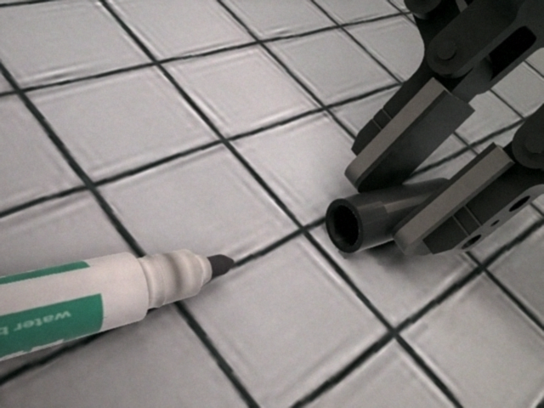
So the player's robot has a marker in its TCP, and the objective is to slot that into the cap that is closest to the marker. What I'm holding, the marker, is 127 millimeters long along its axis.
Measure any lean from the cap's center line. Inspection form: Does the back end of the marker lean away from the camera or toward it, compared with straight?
The back end leans 3° toward the camera.
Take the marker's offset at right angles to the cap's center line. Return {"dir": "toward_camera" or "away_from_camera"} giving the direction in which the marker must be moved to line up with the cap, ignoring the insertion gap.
{"dir": "away_from_camera"}
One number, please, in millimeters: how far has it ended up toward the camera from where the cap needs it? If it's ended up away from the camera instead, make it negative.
+4.2 mm
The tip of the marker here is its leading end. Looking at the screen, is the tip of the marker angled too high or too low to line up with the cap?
Too low
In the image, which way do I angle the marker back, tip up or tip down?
Tip up
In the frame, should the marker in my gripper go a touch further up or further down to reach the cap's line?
up
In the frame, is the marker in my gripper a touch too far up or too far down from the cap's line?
down
